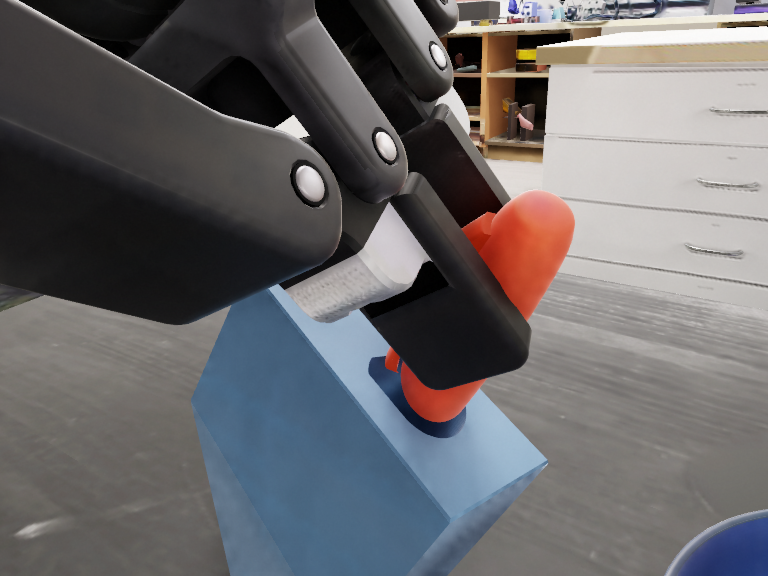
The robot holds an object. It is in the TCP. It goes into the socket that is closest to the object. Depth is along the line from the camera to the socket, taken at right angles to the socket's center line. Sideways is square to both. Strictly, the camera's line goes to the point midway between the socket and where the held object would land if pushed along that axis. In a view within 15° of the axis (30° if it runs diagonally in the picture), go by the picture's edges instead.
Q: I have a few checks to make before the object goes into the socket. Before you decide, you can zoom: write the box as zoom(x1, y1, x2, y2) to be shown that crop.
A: zoom(230, 146, 660, 576)
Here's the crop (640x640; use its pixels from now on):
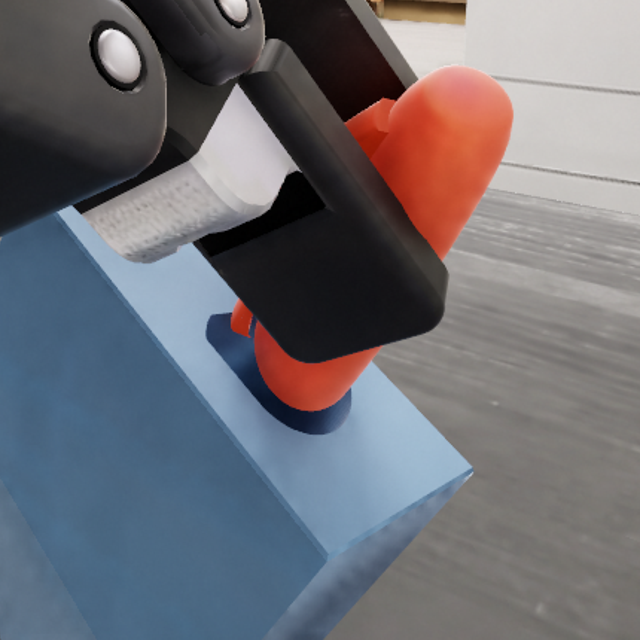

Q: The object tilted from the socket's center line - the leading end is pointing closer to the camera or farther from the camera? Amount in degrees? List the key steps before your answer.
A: If it were straight, the object would be seen about 58° from end-on
It's seen about 39° from end-on
Its back end leans 58 - 39 = 19° closer to the camera, so its leading end points farther from the camera
Answer: farther, 19°

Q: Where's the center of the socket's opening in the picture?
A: (288, 363)

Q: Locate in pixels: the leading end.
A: (299, 344)

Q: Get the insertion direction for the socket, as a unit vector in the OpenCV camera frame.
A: [-0.45, 0.78, 0.45]

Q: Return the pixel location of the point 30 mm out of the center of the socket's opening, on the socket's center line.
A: (392, 212)

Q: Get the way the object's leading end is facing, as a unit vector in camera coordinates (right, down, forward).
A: [-0.30, 0.64, 0.71]

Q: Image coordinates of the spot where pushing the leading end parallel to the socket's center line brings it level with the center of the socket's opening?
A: (287, 362)

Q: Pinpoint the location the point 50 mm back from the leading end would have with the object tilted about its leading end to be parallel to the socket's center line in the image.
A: (492, 62)
